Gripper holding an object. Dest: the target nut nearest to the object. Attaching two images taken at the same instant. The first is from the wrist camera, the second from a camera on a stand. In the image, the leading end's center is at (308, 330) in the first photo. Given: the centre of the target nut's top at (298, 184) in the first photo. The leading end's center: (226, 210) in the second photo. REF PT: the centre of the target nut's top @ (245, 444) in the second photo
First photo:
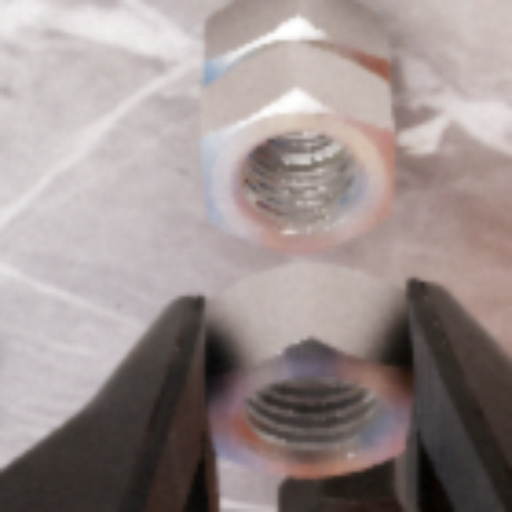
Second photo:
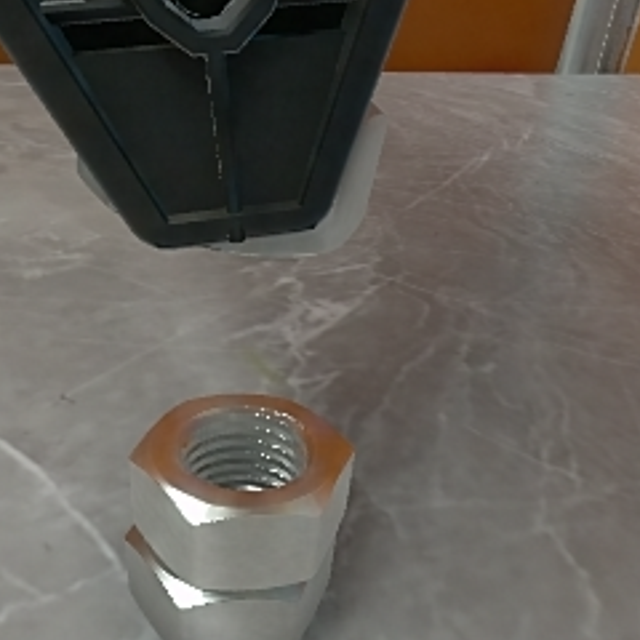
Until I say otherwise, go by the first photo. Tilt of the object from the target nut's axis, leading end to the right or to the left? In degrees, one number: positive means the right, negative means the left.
0

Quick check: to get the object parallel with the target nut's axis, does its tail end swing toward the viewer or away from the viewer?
Toward

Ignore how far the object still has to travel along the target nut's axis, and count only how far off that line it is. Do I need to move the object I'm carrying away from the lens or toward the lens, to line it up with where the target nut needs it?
I need to move it away from the lens.
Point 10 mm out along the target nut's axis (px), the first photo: (300, 240)
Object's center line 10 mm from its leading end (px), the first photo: (311, 407)
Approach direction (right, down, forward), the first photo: [-0.02, -0.76, 0.65]
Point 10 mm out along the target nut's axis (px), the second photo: (247, 369)
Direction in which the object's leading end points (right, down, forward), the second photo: [-0.21, 0.82, 0.54]
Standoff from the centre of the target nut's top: 27 mm
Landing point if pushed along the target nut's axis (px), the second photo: (222, 441)
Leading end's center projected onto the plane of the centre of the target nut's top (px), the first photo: (303, 168)
